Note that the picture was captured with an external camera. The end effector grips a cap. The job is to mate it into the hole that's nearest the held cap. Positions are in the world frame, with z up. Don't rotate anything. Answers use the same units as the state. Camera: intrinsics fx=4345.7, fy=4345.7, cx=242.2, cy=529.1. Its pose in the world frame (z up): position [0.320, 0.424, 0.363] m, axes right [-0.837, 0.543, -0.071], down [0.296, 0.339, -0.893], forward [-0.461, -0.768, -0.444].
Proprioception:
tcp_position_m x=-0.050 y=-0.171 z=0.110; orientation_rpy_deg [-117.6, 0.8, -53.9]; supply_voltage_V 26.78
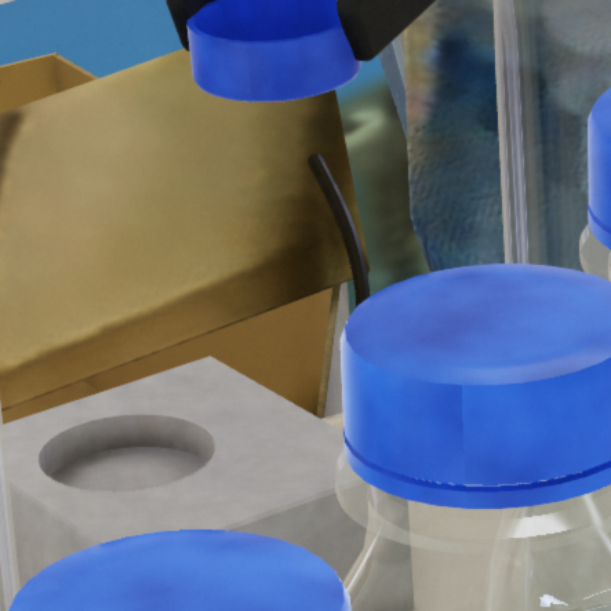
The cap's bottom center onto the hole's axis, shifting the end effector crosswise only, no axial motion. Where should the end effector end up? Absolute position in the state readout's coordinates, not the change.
x=-0.026 y=-0.193 z=0.110

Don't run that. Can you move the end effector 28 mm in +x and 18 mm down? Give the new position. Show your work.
Now at x=-0.050 y=-0.171 z=0.110
Move by x=0.028 y=0.000 z=-0.018
x: -0.050 + 0.028 = -0.022
y: -0.171 + 0.000 = -0.171
z: 0.110 - 0.018 = 0.092
So: x=-0.022 y=-0.171 z=0.092

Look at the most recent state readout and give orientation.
[-117.6, 0.8, -53.9]
